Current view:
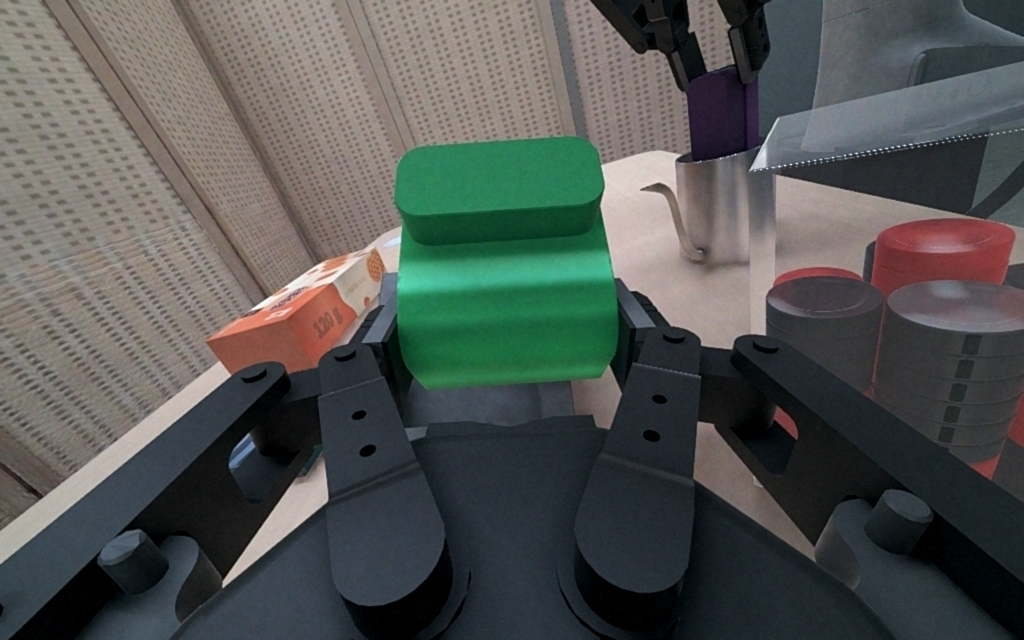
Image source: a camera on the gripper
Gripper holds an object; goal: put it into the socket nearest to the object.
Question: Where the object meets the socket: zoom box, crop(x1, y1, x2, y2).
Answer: crop(280, 100, 700, 520)
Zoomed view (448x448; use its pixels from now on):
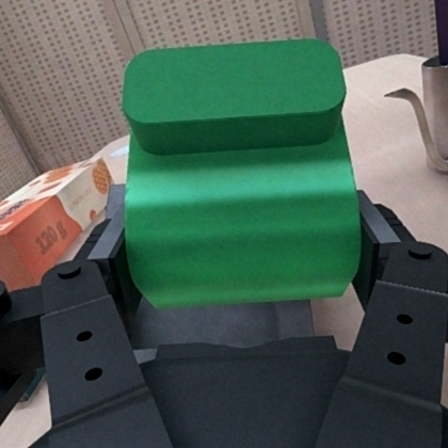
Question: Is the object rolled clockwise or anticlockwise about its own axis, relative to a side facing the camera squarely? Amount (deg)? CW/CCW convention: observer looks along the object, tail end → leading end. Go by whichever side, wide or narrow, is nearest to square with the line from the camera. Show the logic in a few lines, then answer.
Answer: Across its leading end, its midline runs from (158, 224) to (329, 213)
Square to the camera, that would run from (158, 227) to (329, 211)
So it's rolled about 2° clockwise
Answer: clockwise, 2°
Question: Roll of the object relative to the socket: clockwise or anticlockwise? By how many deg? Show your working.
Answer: Across its leading end, its midline runs from (158, 224) to (329, 213)
Matched to the socket, that would run from (158, 225) to (329, 213)
So it's rolled about 0°
Answer: 0°
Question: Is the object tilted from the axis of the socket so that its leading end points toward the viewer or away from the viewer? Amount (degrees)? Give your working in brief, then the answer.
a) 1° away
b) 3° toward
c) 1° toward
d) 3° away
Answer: If it were straight, the object would be seen about 31° from end-on
It's seen about 28° from end-on
Its tail end leans 31 - 28 = 3° toward the viewer, so its leading end points away from the viewer
Answer: d
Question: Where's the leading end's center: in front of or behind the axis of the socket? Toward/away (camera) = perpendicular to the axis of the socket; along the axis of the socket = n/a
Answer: behind
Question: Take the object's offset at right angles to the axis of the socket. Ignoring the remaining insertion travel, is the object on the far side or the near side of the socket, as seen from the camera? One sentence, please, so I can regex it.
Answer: It is on the far side.
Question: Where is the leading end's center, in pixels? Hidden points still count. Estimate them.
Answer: (243, 219)
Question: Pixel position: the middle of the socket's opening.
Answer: (201, 271)
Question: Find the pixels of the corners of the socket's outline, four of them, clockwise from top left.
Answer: (133, 213), (268, 205), (281, 340), (121, 350)
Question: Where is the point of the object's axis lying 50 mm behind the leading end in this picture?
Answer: (235, 127)
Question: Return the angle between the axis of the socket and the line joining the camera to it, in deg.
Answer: 24°
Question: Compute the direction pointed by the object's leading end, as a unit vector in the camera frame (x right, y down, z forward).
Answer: [0.03, 0.43, 0.90]
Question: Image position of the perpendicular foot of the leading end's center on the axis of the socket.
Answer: (190, 231)
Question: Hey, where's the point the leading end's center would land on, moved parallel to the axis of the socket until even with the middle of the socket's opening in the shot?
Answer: (245, 261)
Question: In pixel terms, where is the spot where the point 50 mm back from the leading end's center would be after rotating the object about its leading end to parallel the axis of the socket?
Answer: (240, 119)
